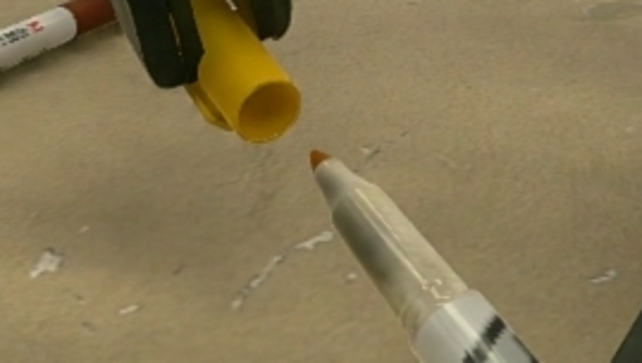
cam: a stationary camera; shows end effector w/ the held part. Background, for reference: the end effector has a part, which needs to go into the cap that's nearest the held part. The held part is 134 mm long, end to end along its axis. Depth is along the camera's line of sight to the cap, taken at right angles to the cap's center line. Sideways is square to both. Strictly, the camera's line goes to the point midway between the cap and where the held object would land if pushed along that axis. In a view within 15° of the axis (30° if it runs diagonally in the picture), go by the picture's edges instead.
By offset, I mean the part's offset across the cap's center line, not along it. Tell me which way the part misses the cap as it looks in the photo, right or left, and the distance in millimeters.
Right, 1.5 millimeters
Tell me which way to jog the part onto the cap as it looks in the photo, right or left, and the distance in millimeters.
Left, 1.5 millimeters
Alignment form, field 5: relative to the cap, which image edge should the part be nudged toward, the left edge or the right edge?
Left edge
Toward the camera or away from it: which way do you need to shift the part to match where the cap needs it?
Toward
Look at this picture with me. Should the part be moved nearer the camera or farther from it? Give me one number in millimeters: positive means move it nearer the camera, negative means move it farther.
+2.6 mm
